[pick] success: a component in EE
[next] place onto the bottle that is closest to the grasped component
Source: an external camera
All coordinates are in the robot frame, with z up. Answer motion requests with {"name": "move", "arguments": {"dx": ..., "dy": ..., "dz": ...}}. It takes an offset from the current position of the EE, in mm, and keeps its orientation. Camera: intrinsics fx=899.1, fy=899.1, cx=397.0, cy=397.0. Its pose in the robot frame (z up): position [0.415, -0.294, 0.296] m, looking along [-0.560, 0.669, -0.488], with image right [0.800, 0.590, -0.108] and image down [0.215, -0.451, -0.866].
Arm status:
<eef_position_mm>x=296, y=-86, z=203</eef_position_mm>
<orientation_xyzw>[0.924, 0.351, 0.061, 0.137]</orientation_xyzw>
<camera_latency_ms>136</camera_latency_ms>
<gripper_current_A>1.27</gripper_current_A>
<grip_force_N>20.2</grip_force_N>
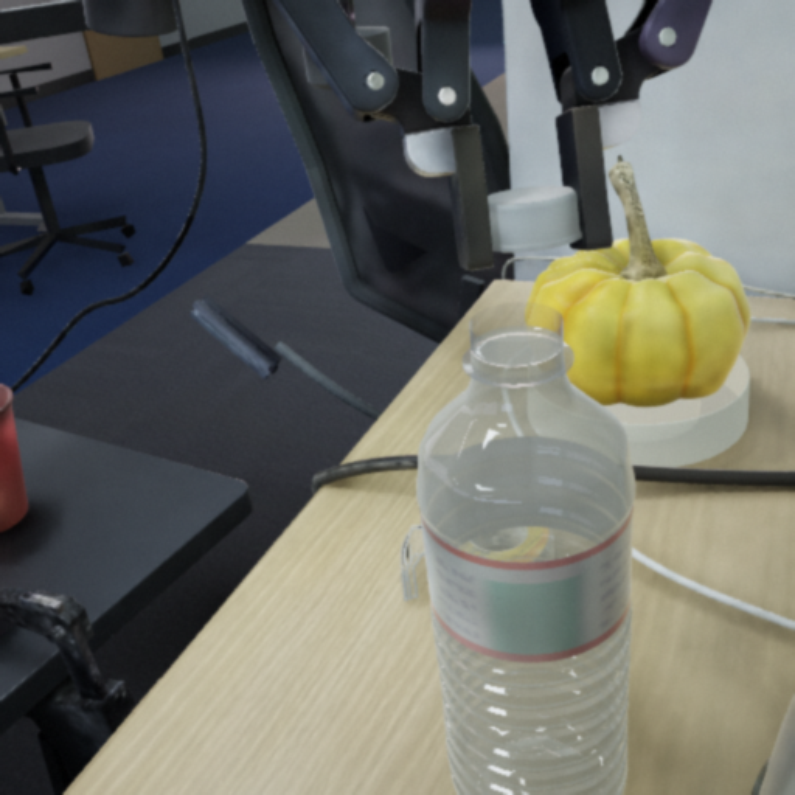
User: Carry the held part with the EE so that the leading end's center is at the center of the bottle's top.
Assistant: {"name": "move", "arguments": {"dx": 5, "dy": -19, "dz": -23}}
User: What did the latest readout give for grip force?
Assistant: 20.2 N
